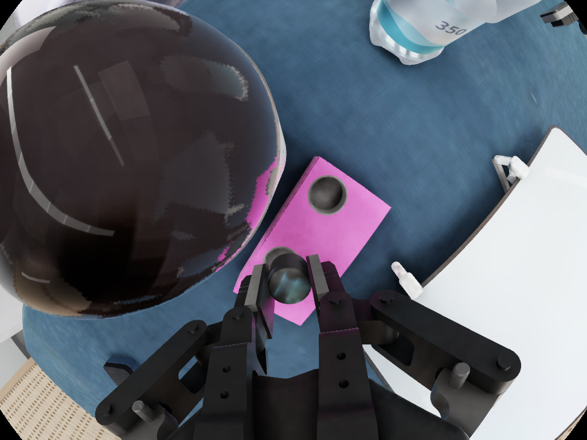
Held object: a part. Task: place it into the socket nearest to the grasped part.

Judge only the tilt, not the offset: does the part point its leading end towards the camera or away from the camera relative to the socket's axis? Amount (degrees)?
0°
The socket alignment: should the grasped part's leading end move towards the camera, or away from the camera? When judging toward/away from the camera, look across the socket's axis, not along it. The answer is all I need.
Away
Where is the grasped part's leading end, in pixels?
(289, 271)
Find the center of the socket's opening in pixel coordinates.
(281, 264)
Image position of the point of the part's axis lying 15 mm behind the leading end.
(289, 284)
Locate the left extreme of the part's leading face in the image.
(269, 270)
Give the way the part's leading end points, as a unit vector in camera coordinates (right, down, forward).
[-0.02, -0.25, 0.97]
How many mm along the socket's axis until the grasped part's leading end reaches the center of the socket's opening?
21.8 mm
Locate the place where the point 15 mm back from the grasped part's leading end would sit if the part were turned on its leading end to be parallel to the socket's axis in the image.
(289, 284)
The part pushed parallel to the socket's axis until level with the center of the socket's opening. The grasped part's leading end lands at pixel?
(289, 255)
